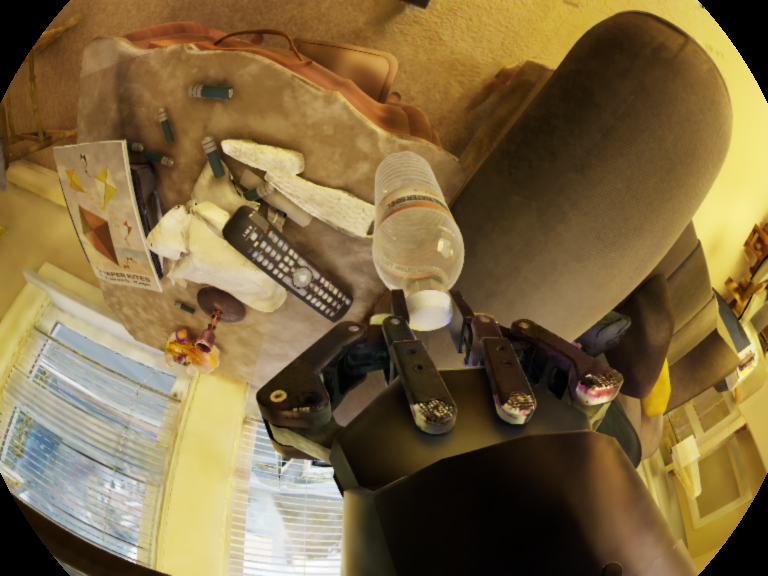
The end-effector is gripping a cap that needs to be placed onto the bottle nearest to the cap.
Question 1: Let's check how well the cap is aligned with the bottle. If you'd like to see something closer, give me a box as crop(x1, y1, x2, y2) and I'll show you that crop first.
crop(390, 230, 490, 330)
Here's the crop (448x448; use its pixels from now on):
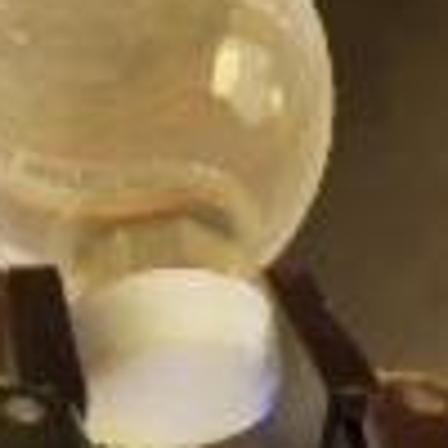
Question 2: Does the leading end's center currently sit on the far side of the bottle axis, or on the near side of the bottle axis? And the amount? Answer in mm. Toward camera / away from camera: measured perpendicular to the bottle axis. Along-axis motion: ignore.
near side, 1.6 mm
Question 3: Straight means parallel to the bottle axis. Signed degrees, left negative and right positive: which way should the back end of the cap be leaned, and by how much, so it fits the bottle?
+2.5°
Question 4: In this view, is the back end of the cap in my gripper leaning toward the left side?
Yes
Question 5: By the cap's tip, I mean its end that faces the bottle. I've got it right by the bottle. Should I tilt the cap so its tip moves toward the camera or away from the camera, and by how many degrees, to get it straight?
Tip away from the camera, 10.4°
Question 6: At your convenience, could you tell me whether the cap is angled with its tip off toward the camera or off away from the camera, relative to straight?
Toward
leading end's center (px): [163, 331]
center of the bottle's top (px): [166, 318]
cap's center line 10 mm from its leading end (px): [171, 398]
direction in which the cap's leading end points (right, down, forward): [-0.02, -0.82, 0.57]
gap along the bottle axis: 3.6 mm
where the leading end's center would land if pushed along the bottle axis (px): [160, 310]
